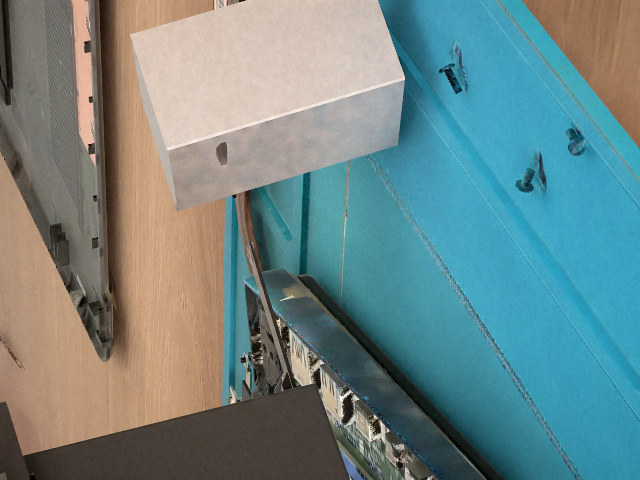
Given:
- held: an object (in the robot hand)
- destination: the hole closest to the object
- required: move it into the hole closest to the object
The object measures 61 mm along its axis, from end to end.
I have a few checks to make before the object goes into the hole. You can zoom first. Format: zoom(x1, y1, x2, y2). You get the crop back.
zoom(90, 80, 430, 420)
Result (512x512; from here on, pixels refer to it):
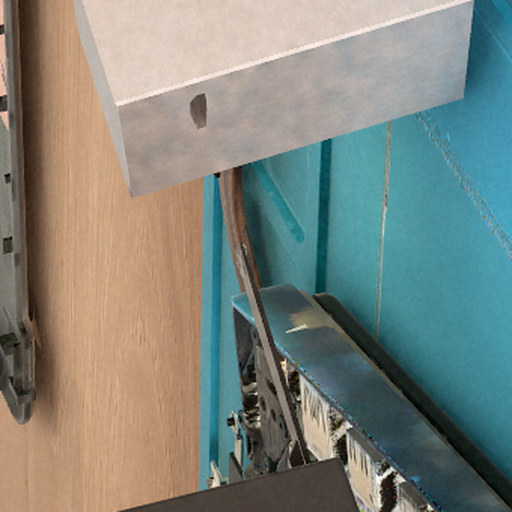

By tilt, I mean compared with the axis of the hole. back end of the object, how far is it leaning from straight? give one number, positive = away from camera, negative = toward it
-5°

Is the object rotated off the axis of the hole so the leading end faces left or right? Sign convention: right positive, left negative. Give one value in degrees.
1

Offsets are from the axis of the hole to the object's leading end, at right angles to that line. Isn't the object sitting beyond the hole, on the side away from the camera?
No

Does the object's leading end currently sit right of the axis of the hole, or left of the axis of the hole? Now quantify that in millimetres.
0.7 mm left
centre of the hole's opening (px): [198, 112]
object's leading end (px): [240, 257]
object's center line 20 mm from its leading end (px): [275, 375]
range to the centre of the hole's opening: 57.3 cm
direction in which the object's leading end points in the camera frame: [-0.27, -0.89, 0.36]
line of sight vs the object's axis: 69°
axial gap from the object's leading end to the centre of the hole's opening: 25.1 mm
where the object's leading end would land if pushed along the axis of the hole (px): [193, 110]
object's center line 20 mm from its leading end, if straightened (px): [280, 377]
